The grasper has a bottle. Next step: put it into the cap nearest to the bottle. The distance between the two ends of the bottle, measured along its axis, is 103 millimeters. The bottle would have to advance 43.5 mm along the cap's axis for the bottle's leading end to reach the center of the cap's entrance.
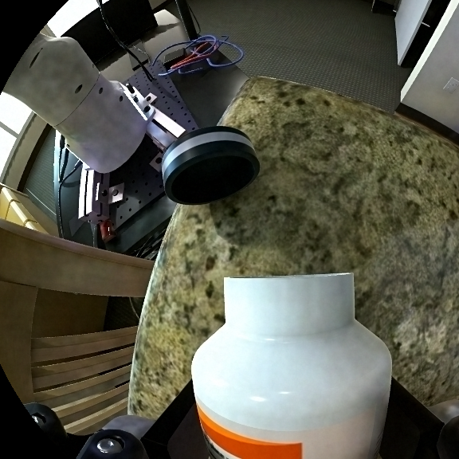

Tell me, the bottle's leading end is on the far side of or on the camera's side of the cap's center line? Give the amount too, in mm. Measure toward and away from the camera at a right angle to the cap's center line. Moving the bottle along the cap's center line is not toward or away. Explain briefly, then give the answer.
Leading end at [288, 276], cap at [213, 182]
Gap along the axis ≈ 43.5 mm
Pushed straight in, it lands at [238, 136]
Its miss has a component of 36.6 px towards the camera
Scale that way ≈ 1.51 px/mm
Offset = 36.6 / 1.51 = 24.2 mm
=> camera's side, 24.2 mm
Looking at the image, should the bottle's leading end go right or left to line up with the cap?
left
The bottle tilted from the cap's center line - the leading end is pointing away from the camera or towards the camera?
towards
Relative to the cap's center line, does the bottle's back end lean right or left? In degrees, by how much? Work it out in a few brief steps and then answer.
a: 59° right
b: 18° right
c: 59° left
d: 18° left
Leading end at [288, 276]
50 mm back along its center line: [293, 436]
If it were straight, that would be at [347, 425]
The difference has a component of 53.8 px left
At about 3.4 px/mm, that's 53.8 / 3.4 = 15.8 mm
Its back end leans asin(15.8 / 50) = 18° that way, so its leading end points right
=> d
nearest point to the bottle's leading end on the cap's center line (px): [247, 289]
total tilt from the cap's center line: 19°
